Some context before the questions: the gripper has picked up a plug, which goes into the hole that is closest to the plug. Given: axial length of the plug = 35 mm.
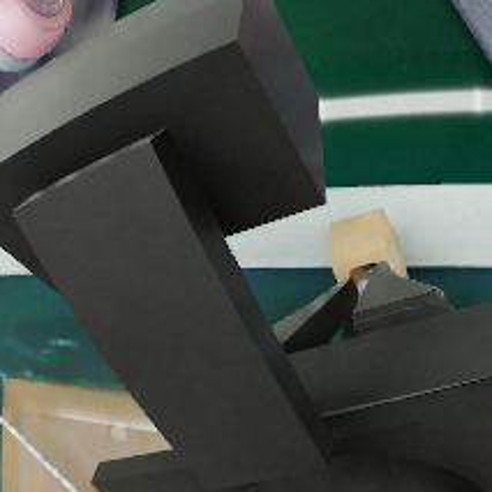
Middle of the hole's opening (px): (365, 272)
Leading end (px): (372, 270)
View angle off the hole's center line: 40°
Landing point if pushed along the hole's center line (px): (372, 264)
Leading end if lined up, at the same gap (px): (366, 278)
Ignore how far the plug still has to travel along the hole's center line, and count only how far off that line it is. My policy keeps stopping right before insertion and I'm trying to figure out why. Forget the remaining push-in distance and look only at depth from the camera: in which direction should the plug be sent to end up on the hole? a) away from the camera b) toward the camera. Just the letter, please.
a
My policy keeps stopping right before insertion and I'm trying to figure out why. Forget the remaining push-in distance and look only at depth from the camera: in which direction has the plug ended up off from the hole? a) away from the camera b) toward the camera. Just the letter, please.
b
